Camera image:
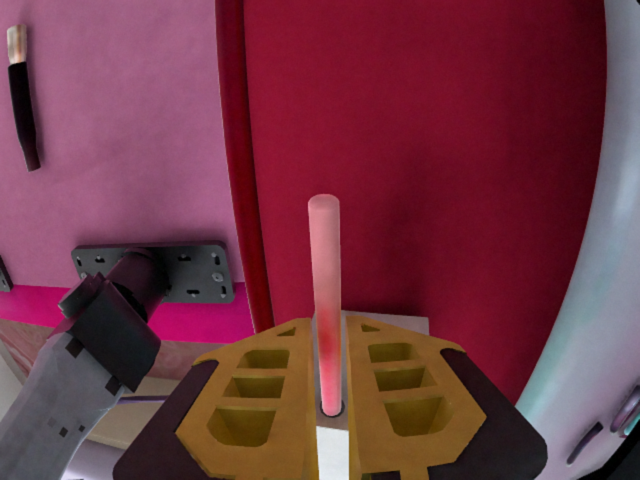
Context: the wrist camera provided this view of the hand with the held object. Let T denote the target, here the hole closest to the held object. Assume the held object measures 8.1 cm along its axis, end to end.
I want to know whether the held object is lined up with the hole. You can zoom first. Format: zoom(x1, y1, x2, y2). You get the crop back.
zoom(290, 350, 390, 450)
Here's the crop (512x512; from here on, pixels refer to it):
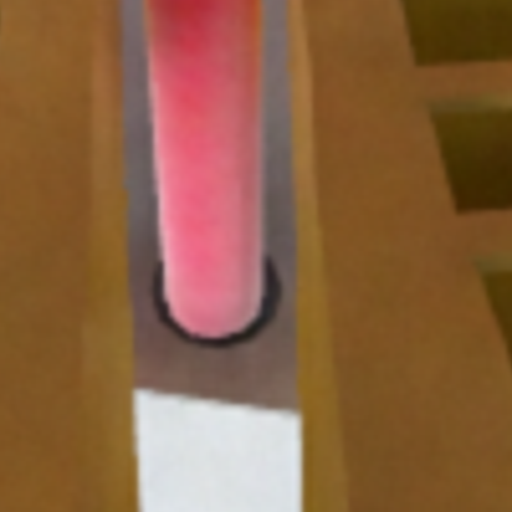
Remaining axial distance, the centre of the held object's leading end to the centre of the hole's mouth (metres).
0.0024 m
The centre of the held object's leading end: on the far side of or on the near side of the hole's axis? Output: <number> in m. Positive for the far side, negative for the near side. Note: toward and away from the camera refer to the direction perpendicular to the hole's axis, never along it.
-0.0024
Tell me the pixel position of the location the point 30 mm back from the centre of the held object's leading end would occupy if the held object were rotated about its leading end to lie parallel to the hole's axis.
(207, 27)
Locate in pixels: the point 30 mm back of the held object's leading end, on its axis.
(204, 35)
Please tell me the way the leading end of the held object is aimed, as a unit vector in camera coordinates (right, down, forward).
[0.05, 0.88, 0.47]
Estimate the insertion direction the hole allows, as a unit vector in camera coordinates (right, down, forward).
[0.04, 0.89, 0.45]
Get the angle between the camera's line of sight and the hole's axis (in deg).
34°
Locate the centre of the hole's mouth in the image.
(216, 290)
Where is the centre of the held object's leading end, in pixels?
(214, 298)
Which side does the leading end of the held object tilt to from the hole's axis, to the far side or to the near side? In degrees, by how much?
Far side, 1°
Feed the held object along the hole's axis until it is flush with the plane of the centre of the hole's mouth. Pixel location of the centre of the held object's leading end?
(214, 315)
